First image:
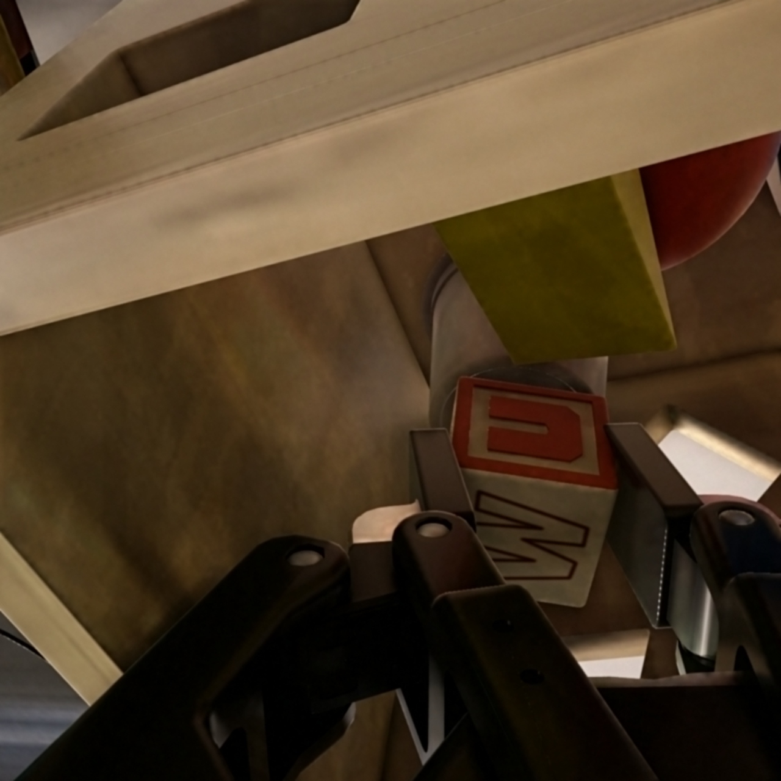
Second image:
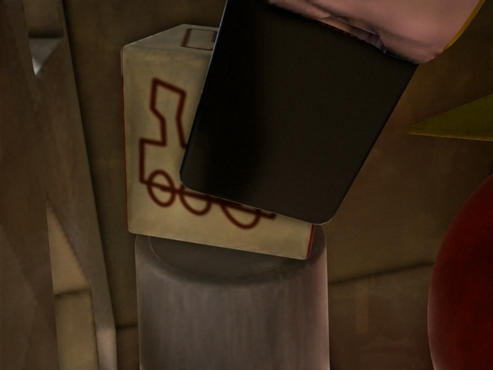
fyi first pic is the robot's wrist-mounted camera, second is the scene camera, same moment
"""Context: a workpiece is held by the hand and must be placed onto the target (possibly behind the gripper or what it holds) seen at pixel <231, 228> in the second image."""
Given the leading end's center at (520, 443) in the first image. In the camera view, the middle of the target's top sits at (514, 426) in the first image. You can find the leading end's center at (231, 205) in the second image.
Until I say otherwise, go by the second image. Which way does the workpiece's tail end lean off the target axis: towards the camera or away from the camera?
towards

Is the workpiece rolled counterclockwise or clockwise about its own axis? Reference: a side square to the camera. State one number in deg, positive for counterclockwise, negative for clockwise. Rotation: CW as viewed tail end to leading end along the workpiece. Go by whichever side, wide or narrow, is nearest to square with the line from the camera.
-8

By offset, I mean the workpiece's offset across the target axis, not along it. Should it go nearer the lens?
No

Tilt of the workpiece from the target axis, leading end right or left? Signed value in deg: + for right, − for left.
-6

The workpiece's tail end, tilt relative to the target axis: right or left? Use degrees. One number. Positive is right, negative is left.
6
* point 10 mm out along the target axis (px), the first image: (512, 458)
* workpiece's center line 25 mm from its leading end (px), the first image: (520, 522)
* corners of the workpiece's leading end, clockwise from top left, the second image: (176, 164), (312, 184), (310, 264), (124, 234)
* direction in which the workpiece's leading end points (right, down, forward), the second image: [-0.09, 0.90, 0.44]
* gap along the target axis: 5.7 mm
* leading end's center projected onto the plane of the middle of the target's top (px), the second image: (232, 232)
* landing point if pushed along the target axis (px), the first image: (521, 426)
